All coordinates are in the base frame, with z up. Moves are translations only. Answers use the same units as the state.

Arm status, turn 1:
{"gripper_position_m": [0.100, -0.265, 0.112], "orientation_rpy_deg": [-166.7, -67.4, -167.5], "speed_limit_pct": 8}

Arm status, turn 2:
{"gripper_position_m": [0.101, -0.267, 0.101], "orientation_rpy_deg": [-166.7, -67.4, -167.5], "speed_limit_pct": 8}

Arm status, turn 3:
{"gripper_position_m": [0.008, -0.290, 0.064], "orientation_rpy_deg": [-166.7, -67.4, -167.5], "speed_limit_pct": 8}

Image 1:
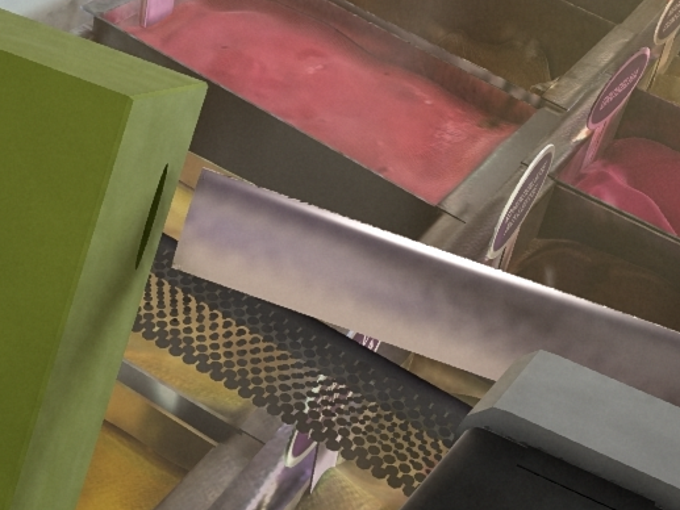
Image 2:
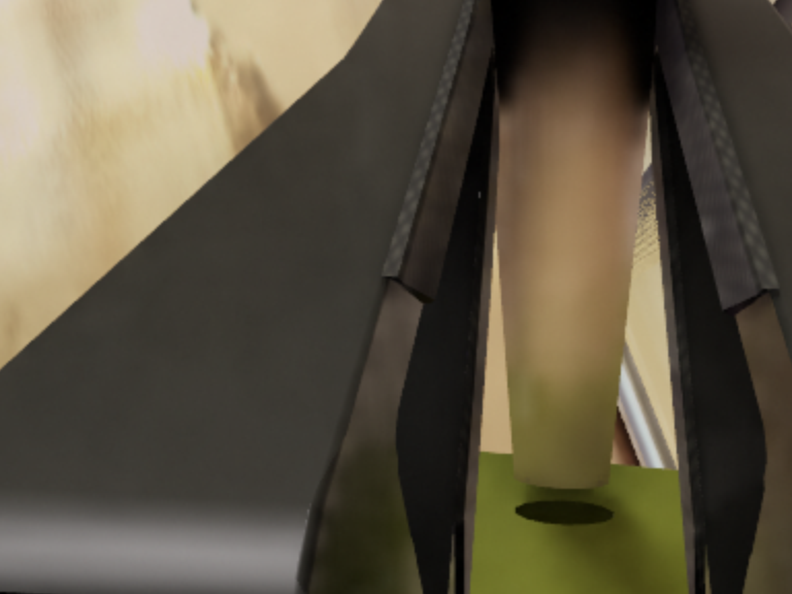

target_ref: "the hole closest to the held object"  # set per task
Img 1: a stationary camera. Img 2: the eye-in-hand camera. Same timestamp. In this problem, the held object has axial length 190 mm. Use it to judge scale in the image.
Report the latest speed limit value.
8%
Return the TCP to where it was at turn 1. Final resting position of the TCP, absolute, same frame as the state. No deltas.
[0.100, -0.265, 0.112]
